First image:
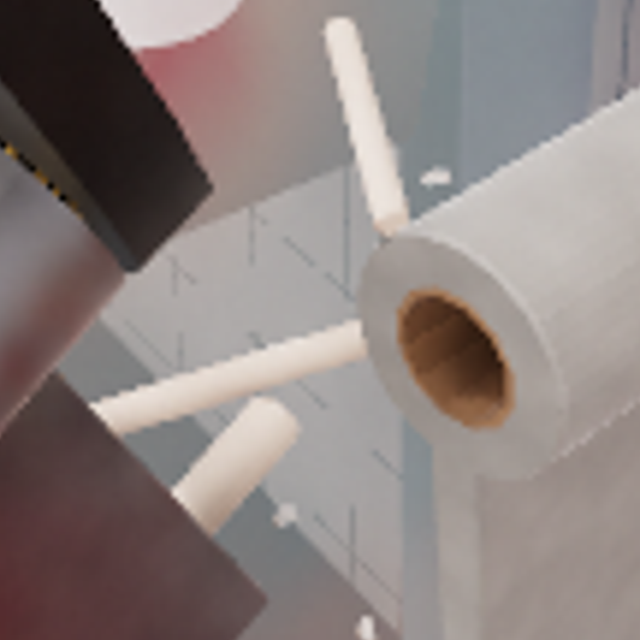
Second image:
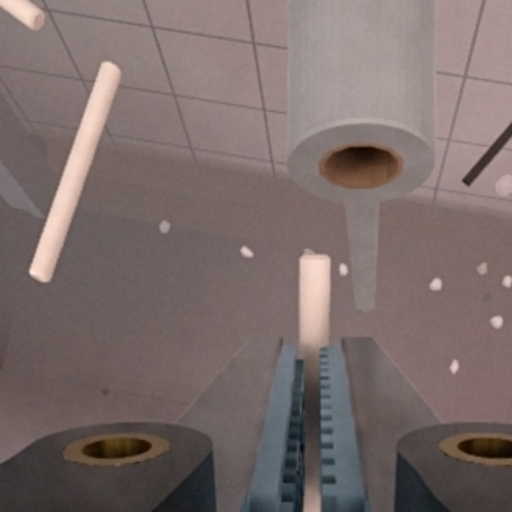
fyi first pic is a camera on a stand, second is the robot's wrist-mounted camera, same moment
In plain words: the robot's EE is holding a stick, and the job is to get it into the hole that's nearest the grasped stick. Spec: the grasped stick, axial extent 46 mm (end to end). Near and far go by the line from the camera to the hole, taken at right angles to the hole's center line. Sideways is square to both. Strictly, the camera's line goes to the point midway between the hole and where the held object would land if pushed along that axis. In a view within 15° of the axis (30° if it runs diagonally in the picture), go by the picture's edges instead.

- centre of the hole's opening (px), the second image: (361, 167)
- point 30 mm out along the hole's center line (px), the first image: (129, 566)
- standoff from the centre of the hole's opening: 11 mm
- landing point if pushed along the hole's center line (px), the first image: (392, 342)
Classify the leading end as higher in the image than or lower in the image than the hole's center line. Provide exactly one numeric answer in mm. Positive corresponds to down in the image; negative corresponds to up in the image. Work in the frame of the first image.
-3
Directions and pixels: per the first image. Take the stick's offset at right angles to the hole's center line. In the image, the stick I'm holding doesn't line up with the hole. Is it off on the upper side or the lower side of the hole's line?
upper
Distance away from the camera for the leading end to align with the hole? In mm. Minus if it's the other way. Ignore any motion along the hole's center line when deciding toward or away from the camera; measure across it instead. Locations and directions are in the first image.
-5
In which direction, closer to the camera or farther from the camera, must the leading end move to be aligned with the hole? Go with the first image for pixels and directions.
closer
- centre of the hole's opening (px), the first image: (454, 359)
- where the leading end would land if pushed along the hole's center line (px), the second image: (315, 175)
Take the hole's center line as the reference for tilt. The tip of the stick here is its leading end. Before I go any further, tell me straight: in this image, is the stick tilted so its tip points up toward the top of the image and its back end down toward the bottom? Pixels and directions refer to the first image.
Yes
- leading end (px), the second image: (315, 254)
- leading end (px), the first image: (281, 411)
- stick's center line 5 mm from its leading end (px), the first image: (235, 463)
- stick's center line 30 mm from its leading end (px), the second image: (312, 467)
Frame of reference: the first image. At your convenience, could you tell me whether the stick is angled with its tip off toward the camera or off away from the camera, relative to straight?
Toward
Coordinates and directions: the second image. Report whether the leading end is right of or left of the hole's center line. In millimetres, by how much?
left, 6 mm
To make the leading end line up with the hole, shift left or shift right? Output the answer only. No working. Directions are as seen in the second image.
right
